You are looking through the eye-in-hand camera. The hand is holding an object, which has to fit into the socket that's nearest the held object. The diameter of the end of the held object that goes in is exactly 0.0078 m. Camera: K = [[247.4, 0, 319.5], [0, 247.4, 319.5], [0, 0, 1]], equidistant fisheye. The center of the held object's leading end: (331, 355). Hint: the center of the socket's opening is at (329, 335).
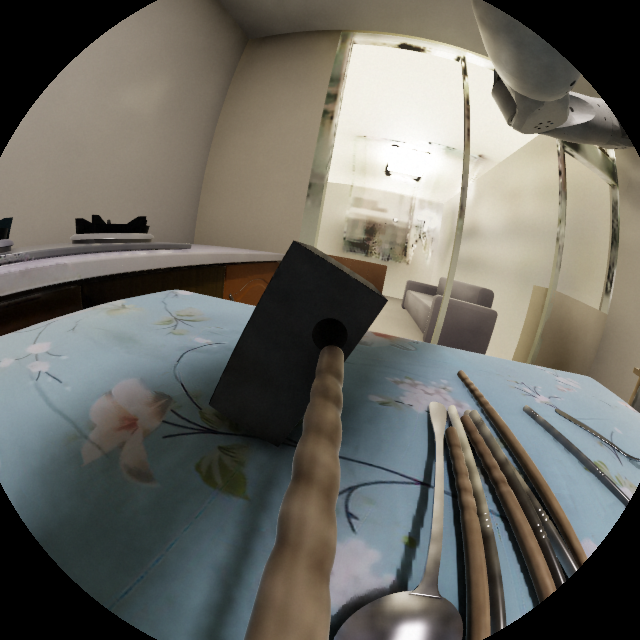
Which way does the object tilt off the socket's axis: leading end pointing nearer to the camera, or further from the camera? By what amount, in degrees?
0°

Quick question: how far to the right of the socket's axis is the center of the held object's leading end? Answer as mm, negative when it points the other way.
1.9

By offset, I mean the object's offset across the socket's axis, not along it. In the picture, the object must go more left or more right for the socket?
More left

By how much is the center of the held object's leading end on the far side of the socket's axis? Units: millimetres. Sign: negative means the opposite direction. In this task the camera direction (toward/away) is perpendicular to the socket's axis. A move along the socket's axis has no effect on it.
2.6

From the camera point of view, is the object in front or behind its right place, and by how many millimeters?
Behind, 2.6 mm
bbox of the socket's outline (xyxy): [312, 318, 347, 352]
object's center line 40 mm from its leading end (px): (319, 441)
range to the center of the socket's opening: 9.0 cm
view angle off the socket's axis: 19°
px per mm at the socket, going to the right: 2.8
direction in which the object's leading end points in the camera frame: [0.10, -0.26, 0.96]
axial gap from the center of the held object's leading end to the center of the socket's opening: 11.8 mm
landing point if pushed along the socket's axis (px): (333, 343)
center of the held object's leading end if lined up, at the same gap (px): (327, 347)
